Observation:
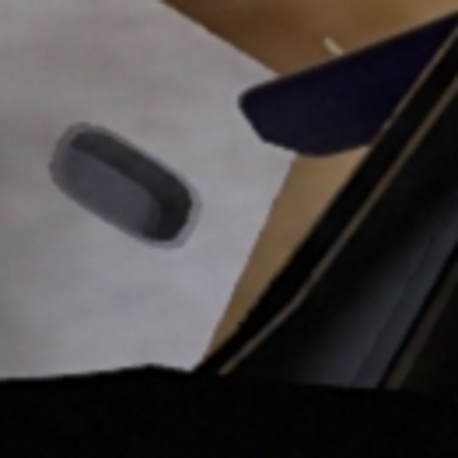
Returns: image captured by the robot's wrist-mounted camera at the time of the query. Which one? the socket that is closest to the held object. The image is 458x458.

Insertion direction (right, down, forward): [-0.37, 0.28, 0.89]
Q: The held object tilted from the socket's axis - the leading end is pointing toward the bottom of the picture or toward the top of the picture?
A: Up
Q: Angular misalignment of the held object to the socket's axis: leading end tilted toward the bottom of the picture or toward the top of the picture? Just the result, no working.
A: Up
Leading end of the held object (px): (270, 129)
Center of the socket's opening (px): (126, 186)
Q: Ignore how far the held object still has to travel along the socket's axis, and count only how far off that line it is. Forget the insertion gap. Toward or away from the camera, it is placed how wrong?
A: Too far away from the camera
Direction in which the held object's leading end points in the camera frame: [-0.44, 0.27, 0.85]
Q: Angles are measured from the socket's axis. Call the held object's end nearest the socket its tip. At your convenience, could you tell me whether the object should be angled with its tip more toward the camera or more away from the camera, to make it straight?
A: Away
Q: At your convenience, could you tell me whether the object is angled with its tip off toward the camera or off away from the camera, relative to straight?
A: Toward
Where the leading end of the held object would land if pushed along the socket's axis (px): (149, 181)
